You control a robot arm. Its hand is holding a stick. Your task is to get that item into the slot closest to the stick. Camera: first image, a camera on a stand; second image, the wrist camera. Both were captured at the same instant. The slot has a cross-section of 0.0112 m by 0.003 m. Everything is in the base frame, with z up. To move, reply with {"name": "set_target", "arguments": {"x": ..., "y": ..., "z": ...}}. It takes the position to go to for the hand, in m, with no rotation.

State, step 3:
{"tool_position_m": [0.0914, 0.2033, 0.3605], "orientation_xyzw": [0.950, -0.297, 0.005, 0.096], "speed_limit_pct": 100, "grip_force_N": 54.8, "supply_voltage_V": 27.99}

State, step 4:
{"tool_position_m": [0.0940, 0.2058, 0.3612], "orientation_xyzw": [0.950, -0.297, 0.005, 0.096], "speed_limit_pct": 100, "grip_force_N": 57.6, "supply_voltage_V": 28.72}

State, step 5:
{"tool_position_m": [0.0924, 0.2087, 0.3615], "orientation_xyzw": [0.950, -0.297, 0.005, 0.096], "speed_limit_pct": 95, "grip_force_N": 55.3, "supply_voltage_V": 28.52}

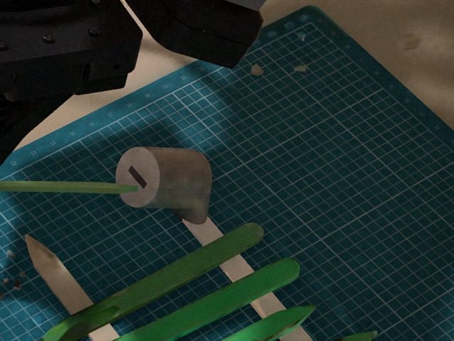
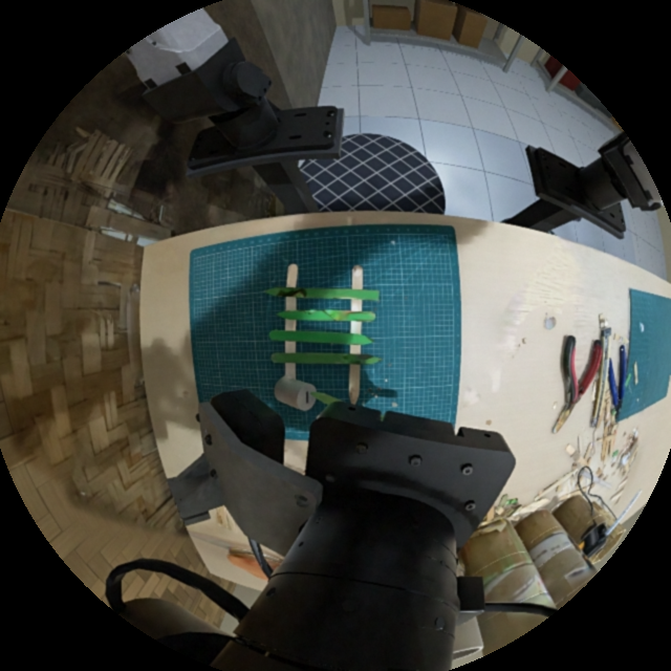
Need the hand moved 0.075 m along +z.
{"name": "set_target", "arguments": {"x": 0.0924, "y": 0.2087, "z": 0.4365}}
